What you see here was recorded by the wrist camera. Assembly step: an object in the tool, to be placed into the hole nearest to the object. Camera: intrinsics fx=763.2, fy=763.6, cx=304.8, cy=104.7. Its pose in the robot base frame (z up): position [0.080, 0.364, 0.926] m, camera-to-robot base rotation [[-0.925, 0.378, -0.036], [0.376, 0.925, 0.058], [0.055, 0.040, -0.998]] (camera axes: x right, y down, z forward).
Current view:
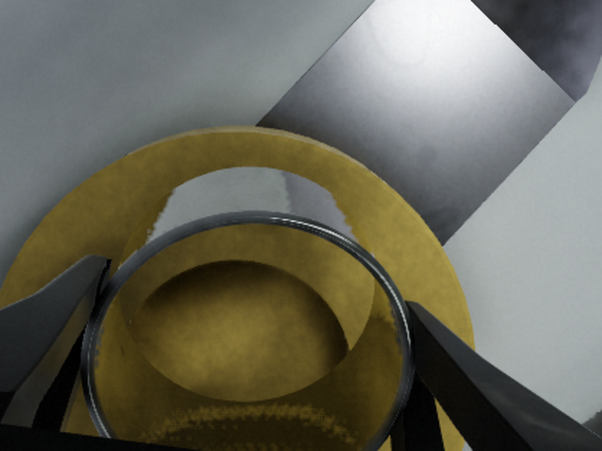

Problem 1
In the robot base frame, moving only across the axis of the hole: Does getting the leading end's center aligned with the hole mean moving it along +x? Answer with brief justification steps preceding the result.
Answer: Move right ≈ -1.9 mm, along [-0.89, 0.45, 0.00]
Move to the far side ≈ 30.6 mm, along [0.45, 0.89, 0.00]
x: -1.9 × -0.89 + 30.6 × 0.45 = 15.5 mm
=> yes
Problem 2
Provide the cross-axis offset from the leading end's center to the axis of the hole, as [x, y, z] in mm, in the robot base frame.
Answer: [15.6, 26.4, 0.0]
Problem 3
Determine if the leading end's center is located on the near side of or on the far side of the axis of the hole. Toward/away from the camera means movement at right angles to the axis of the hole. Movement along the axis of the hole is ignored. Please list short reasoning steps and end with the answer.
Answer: Leading end at (248, 289), hole at (234, 377)
Gap along the axis ≈ 19.3 mm
Pushed straight in, it lands at (250, 270)
Its miss has a component of 108.4 px to the near side
Scale that way ≈ 3.54 px/mm
Offset = 108.4 / 3.54 = 30.6 mm
=> near side
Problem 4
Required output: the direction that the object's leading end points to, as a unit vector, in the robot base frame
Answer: [-0.04, -0.20, -0.98]
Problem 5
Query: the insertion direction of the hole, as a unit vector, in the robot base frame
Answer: [0.00, 0.00, -1.00]
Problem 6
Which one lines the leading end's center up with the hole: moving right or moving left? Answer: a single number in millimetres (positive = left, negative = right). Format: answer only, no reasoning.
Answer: +1.9
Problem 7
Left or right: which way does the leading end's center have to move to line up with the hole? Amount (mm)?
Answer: left, 1.9 mm
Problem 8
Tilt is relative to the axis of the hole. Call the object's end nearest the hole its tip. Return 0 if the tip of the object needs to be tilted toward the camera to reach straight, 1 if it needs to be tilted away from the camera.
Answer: 1
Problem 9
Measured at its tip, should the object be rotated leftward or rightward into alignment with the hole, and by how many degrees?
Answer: Rightward, 3°
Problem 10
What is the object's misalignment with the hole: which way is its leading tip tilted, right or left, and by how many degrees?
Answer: Left, 3 degrees
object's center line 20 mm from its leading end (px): (250, 330)
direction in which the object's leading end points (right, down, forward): [-0.09, -0.24, 0.97]
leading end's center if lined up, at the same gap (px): (231, 407)
